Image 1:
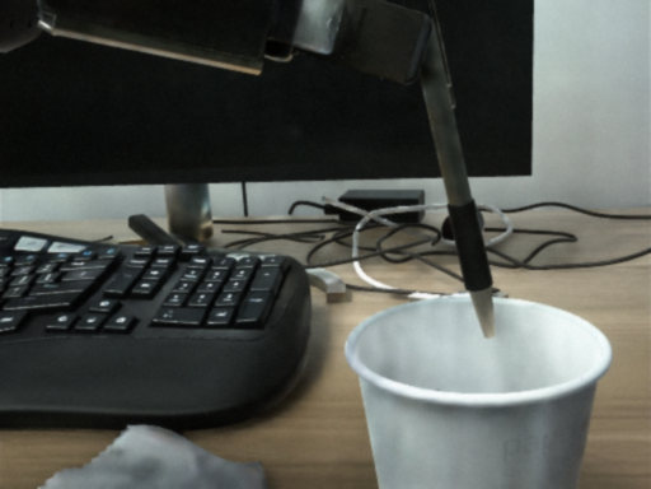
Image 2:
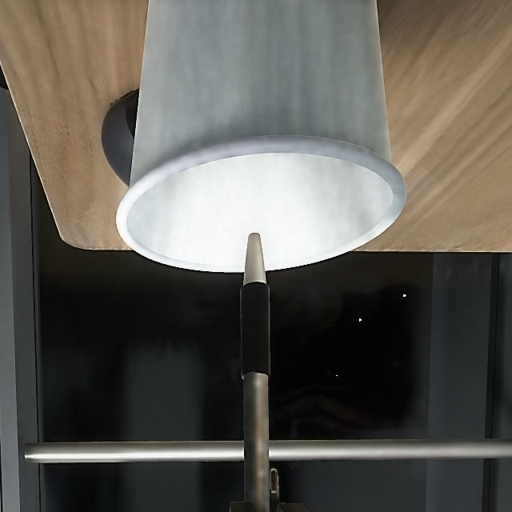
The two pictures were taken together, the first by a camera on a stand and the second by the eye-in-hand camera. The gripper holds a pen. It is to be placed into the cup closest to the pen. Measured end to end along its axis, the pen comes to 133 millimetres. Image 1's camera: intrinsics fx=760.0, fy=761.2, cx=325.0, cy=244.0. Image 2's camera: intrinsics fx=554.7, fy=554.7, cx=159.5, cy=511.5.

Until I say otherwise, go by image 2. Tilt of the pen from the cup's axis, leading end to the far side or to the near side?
far side

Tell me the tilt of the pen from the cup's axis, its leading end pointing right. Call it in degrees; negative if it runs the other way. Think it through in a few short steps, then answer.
Leading end at x=254, y=236
50 mm back along its center line: x=255, y=381
If it were straight, that would be at x=253, y=389
The difference has a component of 2.1 px right
At about 3.07 px/mm, that's 2.1 / 3.07 = 0.7 mm
Its tail end leans asin(0.7 / 50) = 1° that way, so its leading end points left
So: -1

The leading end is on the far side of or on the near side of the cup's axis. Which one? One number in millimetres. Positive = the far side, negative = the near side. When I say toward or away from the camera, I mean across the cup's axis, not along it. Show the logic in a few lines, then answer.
Image 2: leading end at x=254, y=236, cup at x=254, y=225
Image 1: leading end at x=490, y=335, cup at x=474, y=339
Let g be the gap along the axis, d the offset away from image 2's camera, and s the offset to the right in image 2
s ≈ -0.2 mm
In image 2 it looks 3.1 mm out along the axis: 0.93 g + 0.37 d = 3.1
In image 1 it looks 5.4 mm across the axis (right is positive): 0.97 d - 0.24 s = 5.4
Solving: g = 1.1 mm, d = 5.5 mm
So: 5.5
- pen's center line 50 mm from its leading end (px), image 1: x=459, y=197
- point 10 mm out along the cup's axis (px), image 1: x=474, y=312
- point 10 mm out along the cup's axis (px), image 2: x=254, y=257
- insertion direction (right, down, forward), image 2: [-0.01, -1.00, -0.09]
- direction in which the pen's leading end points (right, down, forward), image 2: [0.01, -0.99, 0.12]
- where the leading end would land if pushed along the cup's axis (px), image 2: x=254, y=232
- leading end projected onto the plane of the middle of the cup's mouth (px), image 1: x=490, y=338
